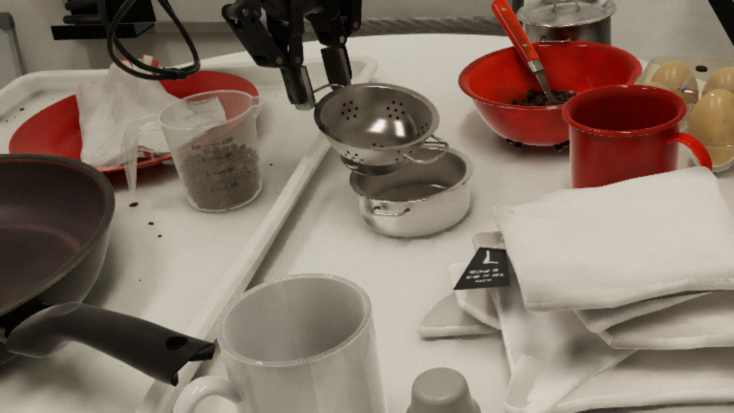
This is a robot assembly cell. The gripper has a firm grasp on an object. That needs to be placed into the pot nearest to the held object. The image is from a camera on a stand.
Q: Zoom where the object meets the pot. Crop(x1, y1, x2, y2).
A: crop(290, 0, 590, 300)
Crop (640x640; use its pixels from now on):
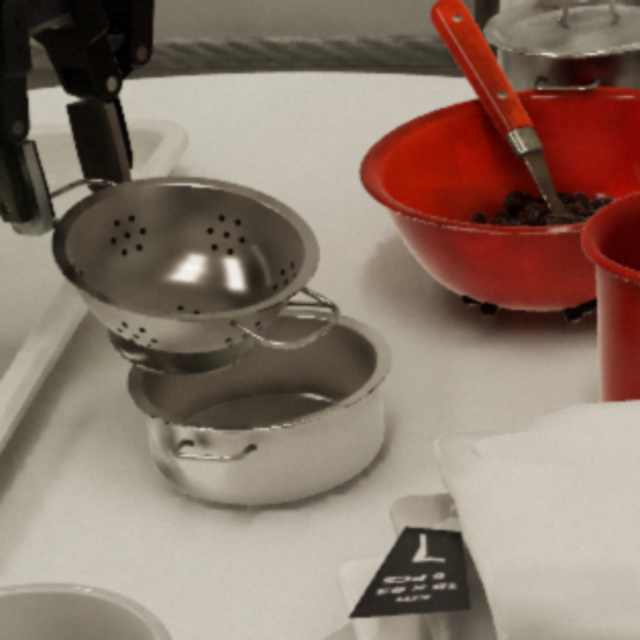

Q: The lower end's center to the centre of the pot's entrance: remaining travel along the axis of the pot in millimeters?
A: 7.4 mm

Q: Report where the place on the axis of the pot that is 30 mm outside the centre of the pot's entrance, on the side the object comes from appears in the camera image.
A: (249, 294)

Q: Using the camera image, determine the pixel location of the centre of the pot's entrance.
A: (258, 366)

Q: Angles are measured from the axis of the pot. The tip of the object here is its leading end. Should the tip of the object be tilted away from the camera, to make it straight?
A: No

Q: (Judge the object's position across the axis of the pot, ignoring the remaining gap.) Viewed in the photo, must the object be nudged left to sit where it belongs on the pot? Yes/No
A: No

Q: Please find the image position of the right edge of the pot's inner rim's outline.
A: (378, 350)

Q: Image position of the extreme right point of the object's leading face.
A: (253, 333)

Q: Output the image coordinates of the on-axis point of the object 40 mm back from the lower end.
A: (186, 245)

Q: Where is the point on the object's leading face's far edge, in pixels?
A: (178, 292)

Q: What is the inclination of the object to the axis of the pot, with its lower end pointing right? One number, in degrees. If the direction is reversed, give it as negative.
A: -9

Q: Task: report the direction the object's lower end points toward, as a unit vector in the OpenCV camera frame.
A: [-0.04, 0.79, 0.61]

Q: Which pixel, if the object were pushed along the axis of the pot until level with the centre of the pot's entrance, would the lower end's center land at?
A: (183, 350)

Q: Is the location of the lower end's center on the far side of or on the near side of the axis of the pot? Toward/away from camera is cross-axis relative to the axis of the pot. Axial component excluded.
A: far side

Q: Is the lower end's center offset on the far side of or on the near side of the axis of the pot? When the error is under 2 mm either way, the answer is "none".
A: far side

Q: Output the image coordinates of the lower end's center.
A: (181, 333)
